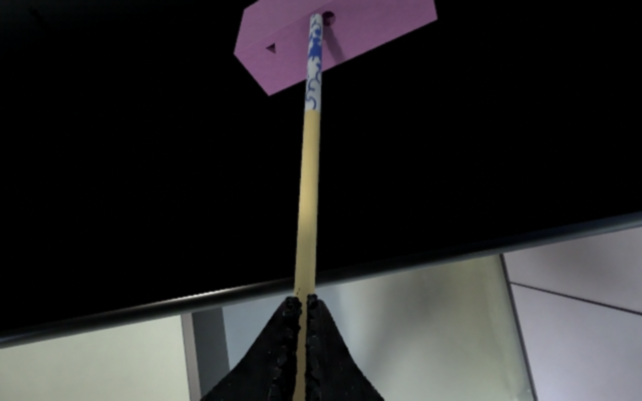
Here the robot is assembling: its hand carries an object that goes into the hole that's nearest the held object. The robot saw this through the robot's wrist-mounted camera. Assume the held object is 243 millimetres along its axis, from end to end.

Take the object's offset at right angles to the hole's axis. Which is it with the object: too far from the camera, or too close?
Too close to the camera, 4 mm.

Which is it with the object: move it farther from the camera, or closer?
Move it farther from the camera, 4 mm.

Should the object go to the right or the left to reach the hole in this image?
The right

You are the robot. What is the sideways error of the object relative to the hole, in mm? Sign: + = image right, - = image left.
-7 mm
